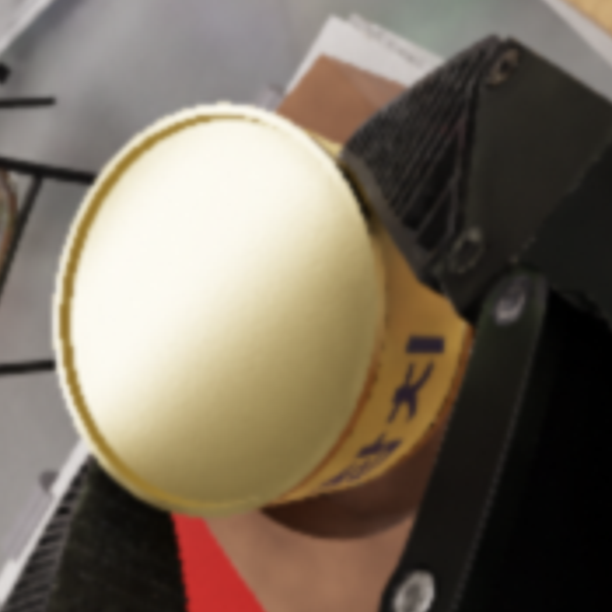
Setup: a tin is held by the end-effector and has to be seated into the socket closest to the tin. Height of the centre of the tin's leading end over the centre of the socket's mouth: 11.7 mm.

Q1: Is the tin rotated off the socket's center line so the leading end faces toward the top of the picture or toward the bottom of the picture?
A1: Down

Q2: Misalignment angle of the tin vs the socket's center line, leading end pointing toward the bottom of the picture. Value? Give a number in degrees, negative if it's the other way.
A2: 7

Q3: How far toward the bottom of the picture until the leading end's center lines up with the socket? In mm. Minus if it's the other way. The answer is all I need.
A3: 15.1

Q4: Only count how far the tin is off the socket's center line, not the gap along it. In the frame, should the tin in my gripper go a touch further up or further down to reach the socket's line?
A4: down

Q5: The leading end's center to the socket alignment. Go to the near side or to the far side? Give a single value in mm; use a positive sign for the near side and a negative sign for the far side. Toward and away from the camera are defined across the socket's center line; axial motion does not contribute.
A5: -9.6

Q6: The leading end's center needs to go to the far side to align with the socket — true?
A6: Yes

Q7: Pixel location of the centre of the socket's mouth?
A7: [316, 386]

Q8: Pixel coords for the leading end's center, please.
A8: [310, 320]

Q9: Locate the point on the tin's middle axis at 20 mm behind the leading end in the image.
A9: [255, 315]

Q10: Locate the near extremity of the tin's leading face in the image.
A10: [469, 282]

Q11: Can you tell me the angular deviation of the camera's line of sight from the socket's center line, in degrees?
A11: 34

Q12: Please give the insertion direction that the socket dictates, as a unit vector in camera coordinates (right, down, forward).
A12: [0.59, 0.12, 0.80]

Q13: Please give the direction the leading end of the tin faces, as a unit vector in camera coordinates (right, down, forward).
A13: [0.58, 0.24, 0.78]

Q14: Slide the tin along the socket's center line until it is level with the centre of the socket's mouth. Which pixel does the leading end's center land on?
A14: [338, 316]

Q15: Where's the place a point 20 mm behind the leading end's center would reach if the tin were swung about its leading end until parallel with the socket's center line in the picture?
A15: [254, 327]
